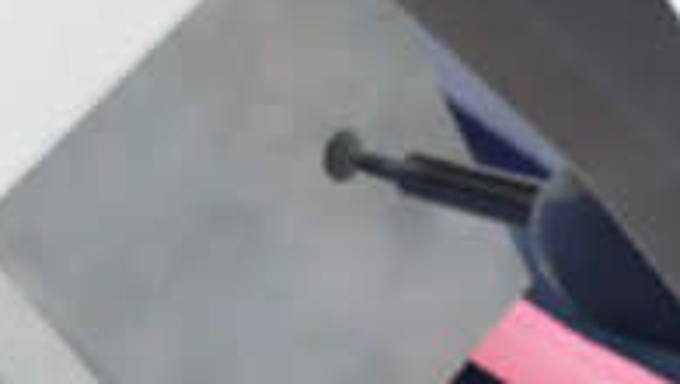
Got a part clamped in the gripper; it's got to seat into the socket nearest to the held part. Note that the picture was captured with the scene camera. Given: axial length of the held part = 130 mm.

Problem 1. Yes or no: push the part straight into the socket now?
Yes. It's lined up and straight, so guide it straight in.
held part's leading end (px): (349, 158)
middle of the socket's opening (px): (343, 156)
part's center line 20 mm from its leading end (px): (483, 193)
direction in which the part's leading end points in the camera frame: [-0.66, -0.29, 0.70]
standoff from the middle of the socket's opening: 1.1 mm
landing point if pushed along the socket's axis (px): (343, 157)
